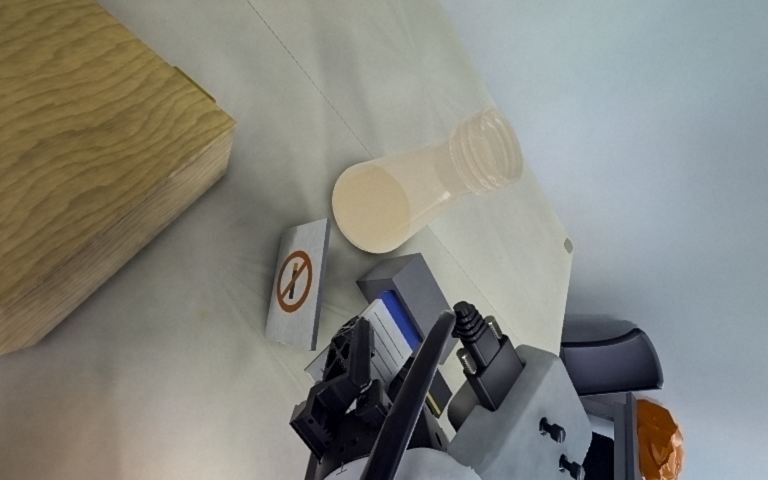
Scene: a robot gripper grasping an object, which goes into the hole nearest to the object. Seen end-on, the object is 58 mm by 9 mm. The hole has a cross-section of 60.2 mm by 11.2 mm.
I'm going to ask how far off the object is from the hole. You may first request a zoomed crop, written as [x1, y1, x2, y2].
[350, 270, 460, 380]
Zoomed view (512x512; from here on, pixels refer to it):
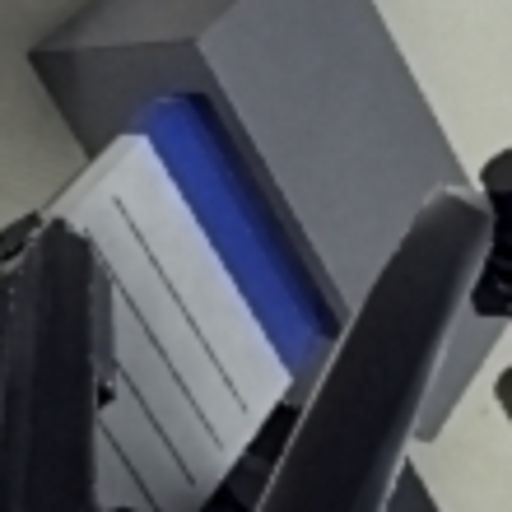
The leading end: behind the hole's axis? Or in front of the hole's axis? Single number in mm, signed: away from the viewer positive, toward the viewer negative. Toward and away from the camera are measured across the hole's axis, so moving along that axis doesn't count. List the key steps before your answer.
Leading end at (244, 212), hole at (260, 217)
Gap along the axis ≈ 2.9 mm
Pushed straight in, it lands at (253, 202)
Its miss has a component of 6.0 px toward the viewer
Scale that way ≈ 2.47 px/mm
Offset = 6.0 / 2.47 = 2.4 mm
=> -2.4
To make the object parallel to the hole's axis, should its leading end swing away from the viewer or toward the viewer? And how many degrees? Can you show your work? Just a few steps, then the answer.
If it were straight, the object would be seen about 62° from end-on
It's seen about 61° from end-on
Its back end leans 62 - 61 = 1° toward the viewer, so its leading end points away from the viewer
=> 1° toward
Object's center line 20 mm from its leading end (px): (182, 286)
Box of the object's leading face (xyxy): [162, 94, 324, 326]
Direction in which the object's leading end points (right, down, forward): [0.62, -0.49, 0.61]
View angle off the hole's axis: 62°
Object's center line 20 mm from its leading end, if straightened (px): (179, 284)
